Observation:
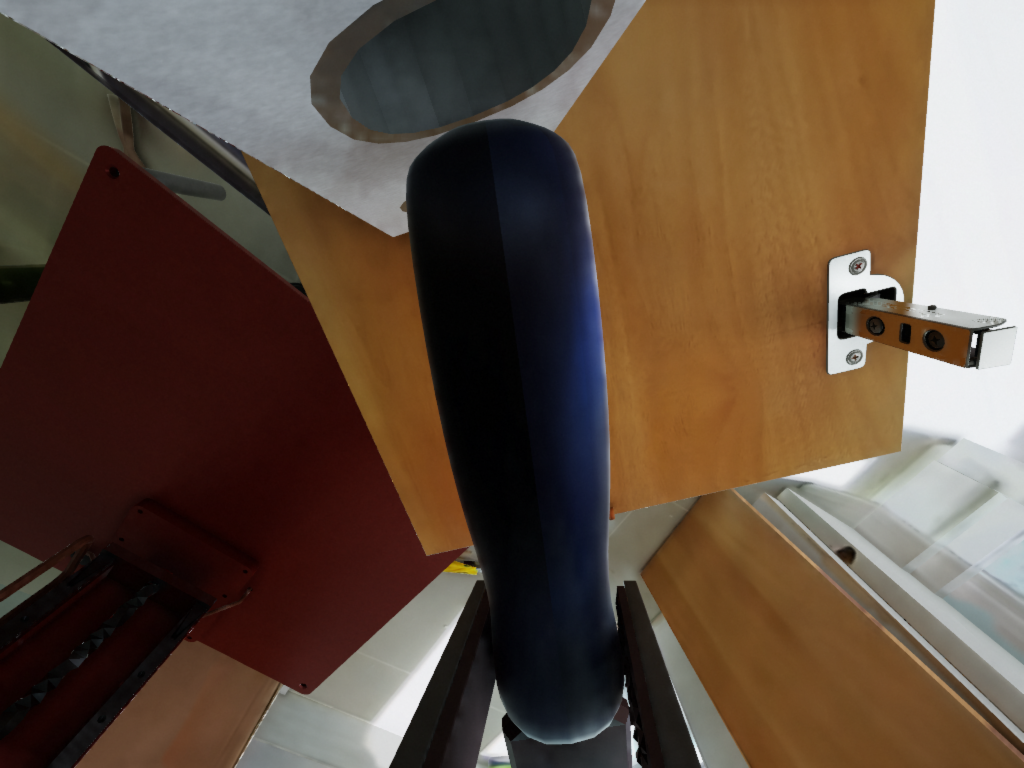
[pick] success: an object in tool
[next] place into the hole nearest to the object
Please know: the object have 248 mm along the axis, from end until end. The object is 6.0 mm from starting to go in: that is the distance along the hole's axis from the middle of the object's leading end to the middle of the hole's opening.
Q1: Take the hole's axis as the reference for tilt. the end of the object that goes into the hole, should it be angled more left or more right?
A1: left
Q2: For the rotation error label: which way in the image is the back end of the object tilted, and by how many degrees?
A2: Left, 10.1°
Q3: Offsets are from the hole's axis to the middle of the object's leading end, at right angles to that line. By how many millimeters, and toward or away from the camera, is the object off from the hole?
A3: 5.0 mm away from the camera.
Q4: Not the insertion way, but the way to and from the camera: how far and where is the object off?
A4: 5.0 mm too far from the camera
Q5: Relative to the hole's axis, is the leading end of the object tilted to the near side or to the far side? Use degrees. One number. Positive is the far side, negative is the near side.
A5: -0.1
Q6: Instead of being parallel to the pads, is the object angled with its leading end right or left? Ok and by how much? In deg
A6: Left, 0.6 degrees
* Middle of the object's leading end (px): (483, 132)
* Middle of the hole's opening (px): (466, 72)
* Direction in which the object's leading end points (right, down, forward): [-0.15, -0.93, -0.34]
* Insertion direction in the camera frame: [-0.32, -0.89, -0.32]
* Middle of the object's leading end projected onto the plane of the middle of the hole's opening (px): (470, 87)
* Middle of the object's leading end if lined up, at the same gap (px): (481, 121)
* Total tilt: 10.1 degrees
